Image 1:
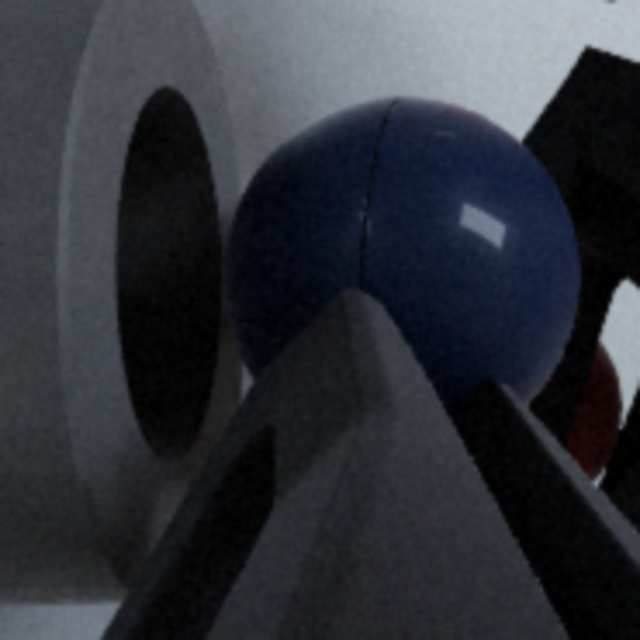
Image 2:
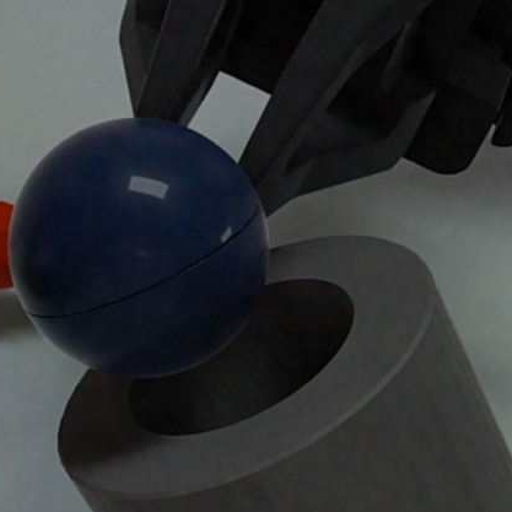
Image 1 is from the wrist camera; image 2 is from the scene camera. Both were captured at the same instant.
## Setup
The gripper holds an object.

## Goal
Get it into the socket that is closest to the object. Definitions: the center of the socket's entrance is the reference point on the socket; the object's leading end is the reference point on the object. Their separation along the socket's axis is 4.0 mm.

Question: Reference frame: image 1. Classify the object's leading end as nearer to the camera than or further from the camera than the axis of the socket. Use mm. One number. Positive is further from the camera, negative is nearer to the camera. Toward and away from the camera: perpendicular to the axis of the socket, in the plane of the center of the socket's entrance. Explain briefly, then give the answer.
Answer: Image 1: leading end at x=232, y=266, socket at x=175, y=270
Image 2: leading end at x=193, y=357, socket at x=239, y=353
Let g be the gap along the axis, d the offset away from image 1's camera, and s the offset downward in image 1
s ≈ -0.1 mm
In image 1 it looks 5.6 mm out along the axis: 0.96 g + 0.28 d = 5.6
In image 2 it looks -5.9 mm across the axis (right is positive): -0.94 d - 0.33 s = -5.9
Solving: g = 4.0 mm, d = 6.3 mm
So: +6.3
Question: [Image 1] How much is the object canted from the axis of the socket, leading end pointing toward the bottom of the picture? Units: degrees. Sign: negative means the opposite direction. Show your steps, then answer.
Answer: Leading end at x=232, y=266
30 mm back along its center line: x=529, y=278
If it were straight, that would be at x=531, y=252
The difference has a component of 25.2 px toward the bottom of the picture
At about 10.4 px/mm, that's 25.2 / 10.4 = 2.4 mm
Its back end leans asin(2.4 / 30) = 5° that way, so its leading end points toward the top of the picture
So: -5
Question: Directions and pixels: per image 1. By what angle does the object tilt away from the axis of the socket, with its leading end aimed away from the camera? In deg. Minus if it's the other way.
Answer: +5
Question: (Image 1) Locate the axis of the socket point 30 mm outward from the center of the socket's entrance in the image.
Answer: x=487, y=255
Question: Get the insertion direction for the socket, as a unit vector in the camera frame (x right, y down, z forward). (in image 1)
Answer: [-0.99, 0.06, 0.08]
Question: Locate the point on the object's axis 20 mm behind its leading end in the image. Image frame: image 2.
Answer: x=131, y=231
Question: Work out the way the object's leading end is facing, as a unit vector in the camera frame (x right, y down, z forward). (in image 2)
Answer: [0.37, 0.83, 0.41]
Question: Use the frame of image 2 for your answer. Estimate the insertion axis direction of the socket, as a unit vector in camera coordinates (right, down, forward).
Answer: [0.40, 0.76, 0.51]
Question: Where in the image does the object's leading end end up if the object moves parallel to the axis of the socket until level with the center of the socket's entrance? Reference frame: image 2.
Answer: x=205, y=379
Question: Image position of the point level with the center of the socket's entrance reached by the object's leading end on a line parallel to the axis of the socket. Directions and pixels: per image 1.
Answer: x=193, y=268
